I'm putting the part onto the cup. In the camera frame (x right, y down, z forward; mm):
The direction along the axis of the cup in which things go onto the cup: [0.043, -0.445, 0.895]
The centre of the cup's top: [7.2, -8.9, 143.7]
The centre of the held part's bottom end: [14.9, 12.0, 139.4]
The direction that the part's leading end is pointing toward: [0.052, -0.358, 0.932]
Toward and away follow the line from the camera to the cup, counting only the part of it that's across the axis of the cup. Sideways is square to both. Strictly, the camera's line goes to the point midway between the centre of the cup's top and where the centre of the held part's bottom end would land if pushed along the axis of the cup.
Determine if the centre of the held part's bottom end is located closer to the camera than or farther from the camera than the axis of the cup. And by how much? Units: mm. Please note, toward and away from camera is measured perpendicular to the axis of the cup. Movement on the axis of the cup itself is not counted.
Farther, 17.5 mm
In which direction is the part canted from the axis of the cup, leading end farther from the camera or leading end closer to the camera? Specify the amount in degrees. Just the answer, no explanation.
Farther, 5.4 degrees
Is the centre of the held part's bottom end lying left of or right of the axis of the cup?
Right
